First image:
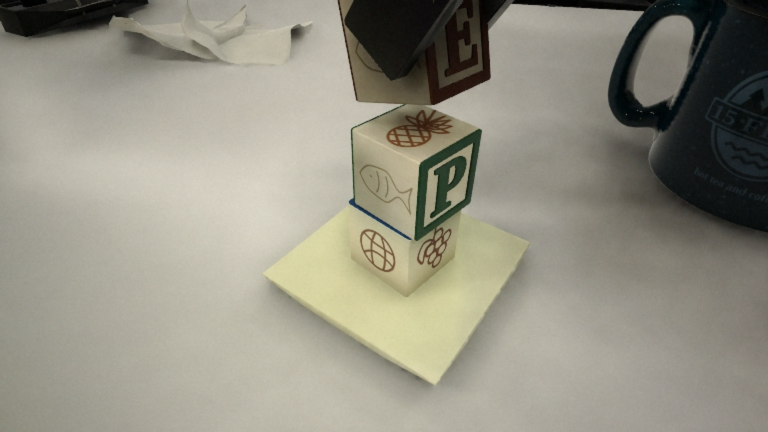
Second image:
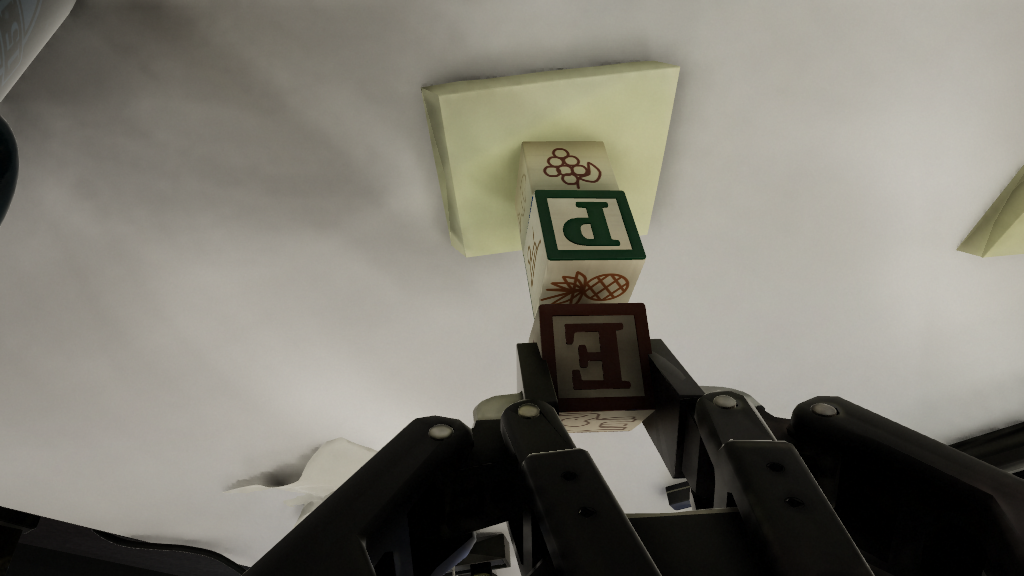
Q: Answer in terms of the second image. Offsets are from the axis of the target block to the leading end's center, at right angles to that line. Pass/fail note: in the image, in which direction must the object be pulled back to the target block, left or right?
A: Right
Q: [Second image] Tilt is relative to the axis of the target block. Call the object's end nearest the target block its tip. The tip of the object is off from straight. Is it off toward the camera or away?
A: toward
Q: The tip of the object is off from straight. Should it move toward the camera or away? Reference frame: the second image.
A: away
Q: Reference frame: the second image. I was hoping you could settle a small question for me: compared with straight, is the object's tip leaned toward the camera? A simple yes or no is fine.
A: Yes
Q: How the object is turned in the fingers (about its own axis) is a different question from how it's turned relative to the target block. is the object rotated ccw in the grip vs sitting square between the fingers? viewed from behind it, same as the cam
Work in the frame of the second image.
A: no
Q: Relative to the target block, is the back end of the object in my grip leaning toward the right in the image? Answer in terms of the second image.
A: No
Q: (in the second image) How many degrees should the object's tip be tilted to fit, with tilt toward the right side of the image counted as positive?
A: -6.9°
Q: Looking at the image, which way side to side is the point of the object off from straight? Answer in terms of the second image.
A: Right
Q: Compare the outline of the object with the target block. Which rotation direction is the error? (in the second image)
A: Counterclockwise
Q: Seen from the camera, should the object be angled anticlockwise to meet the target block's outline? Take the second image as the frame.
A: No
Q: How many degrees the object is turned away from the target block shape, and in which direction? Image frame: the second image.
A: 3.2° counterclockwise
